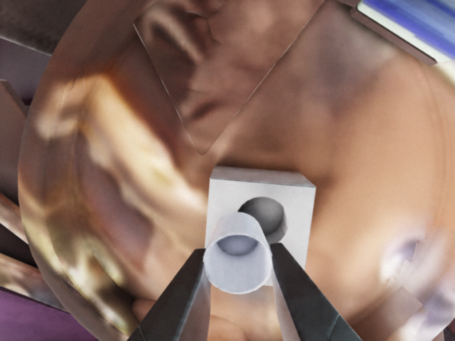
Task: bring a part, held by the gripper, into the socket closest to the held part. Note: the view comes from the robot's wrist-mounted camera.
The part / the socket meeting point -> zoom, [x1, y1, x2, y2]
[140, 140, 340, 340]
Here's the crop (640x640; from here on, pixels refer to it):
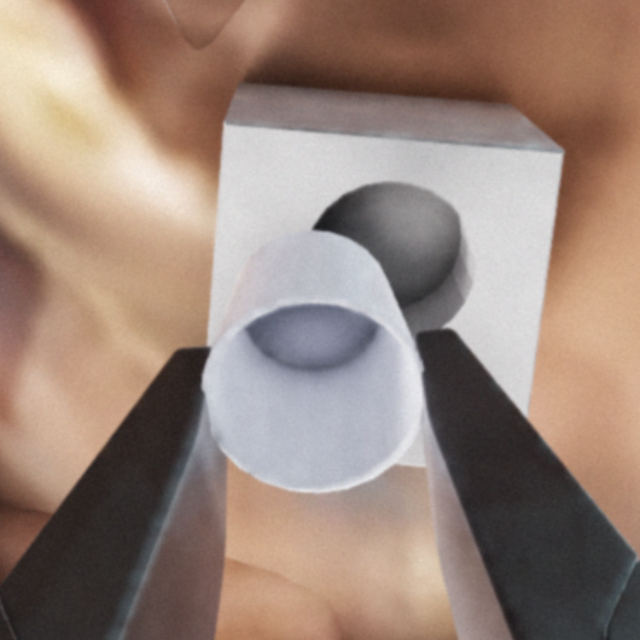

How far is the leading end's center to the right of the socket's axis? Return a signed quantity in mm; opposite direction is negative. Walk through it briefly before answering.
Leading end at [311, 300], socket at [389, 264]
Gap along the axis ≈ 13.3 mm
Pushed straight in, it lands at [310, 262]
Its miss has a component of 78.2 px left
Scale that way ≈ 7.85 px/mm
Offset = 78.2 / 7.85 = 10.0 mm
=> -10.0

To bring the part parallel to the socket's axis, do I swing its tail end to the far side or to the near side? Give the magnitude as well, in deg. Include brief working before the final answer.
If it were straight, the part would be seen about 21° from end-on
It's seen about 28° from end-on
Its tail end leans 28 - 21 = 7° to the far side, so its leading end points to the near side
=> near side, 7 deg

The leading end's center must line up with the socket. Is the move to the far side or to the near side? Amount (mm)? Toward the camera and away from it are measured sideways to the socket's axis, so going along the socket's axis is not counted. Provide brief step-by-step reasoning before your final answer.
Leading end at [311, 300], socket at [389, 264]
Gap along the axis ≈ 13.3 mm
Pushed straight in, it lands at [310, 262]
Its miss has a component of 13.1 px to the near side
Scale that way ≈ 7.49 px/mm
Offset = 13.1 / 7.49 = 1.7 mm
=> far side, 1.7 mm
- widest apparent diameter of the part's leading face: 160 px
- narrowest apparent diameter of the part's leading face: 143 px
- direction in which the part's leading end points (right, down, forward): [0.02, -0.28, 0.96]
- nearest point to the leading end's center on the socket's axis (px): [399, 303]
